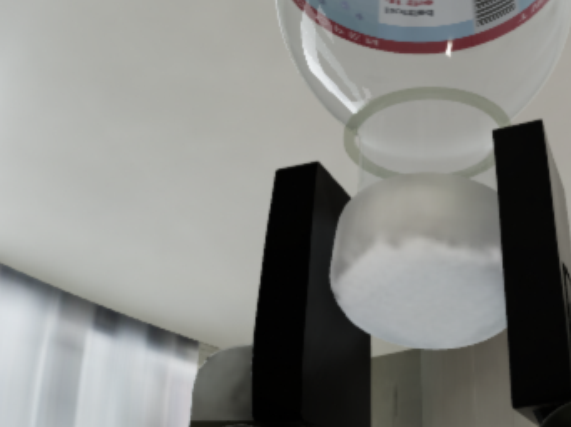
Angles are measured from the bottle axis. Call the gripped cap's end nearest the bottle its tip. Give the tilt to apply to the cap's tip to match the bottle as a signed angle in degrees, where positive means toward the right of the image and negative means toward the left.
-4.7°
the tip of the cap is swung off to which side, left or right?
right
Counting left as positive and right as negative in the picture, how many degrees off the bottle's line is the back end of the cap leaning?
4.7°
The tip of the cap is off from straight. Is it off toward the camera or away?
away
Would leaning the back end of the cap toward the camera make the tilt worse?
Yes
